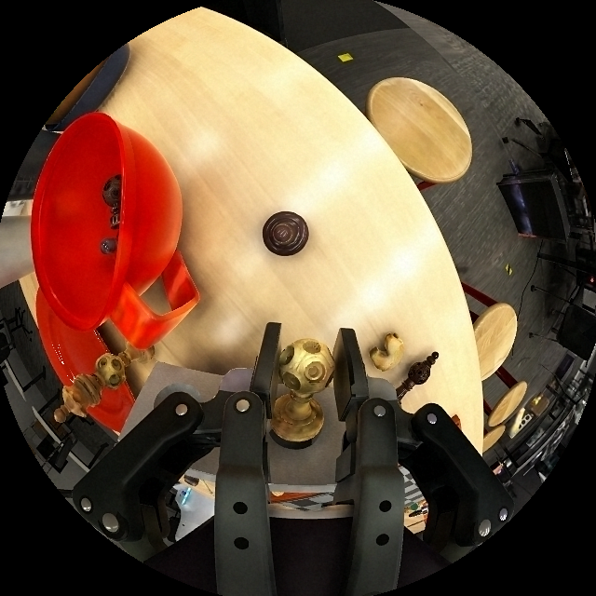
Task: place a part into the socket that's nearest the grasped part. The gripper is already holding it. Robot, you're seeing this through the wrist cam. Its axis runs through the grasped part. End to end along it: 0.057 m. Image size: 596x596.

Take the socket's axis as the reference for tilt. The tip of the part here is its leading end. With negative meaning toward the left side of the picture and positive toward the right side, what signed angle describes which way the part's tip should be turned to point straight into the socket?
-2.7°

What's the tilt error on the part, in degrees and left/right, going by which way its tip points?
2.7° right

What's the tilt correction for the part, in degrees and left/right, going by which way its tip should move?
2.7° left

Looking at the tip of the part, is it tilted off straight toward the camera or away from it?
Toward
